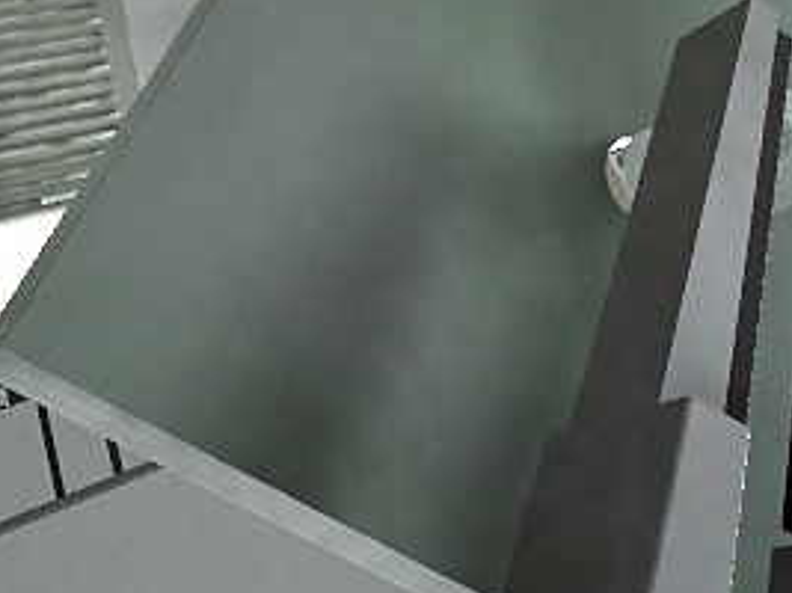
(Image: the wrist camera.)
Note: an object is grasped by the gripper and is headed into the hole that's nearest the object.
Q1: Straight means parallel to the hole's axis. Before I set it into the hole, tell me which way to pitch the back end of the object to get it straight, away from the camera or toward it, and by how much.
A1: Away from the camera by 7°
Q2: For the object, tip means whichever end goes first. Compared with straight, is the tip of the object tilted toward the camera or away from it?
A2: The tip is tilted 7° away from the camera.
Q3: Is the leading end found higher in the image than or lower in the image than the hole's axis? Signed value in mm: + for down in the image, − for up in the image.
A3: -0.1
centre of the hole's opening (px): (638, 177)
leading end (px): (654, 171)
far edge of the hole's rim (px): (666, 167)
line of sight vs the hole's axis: 43°
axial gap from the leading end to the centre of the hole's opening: 3.4 mm
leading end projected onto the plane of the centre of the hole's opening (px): (638, 177)
